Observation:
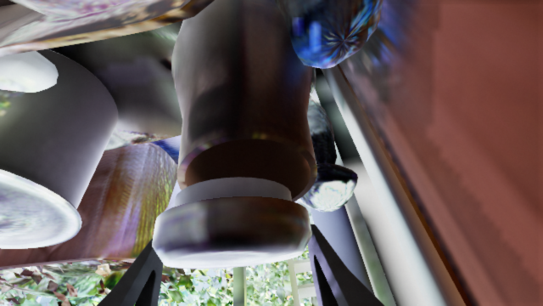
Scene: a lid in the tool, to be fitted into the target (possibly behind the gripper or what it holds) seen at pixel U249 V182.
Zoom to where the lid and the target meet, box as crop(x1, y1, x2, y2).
crop(80, 6, 380, 306)
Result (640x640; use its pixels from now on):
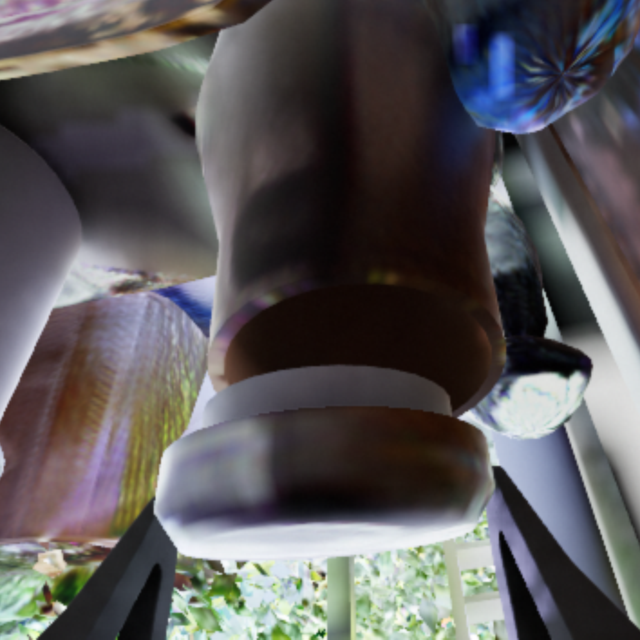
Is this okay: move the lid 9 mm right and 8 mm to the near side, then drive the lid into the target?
Not yet. Tilt the lid's rear end 11° to the near side, pivoting on its leading end. Then make that move, and guide it straight in.
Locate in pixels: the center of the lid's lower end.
[331, 415]
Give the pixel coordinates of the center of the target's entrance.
[361, 375]
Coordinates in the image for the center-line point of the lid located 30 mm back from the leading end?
[333, 533]
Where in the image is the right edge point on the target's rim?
[490, 370]
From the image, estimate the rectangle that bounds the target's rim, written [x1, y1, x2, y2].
[224, 283, 491, 438]
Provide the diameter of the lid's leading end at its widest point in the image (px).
246 px
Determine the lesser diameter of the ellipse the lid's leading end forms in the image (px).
84 px
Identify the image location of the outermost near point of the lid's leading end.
[326, 365]
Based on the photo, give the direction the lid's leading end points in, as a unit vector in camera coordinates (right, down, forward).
[-0.09, -0.86, 0.50]
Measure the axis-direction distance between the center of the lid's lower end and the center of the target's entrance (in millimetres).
7 mm
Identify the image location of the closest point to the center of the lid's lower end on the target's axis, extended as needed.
[362, 397]
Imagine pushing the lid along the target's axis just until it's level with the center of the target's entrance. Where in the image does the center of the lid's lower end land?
[331, 394]
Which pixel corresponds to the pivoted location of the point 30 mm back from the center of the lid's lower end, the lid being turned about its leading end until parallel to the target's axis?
[331, 527]
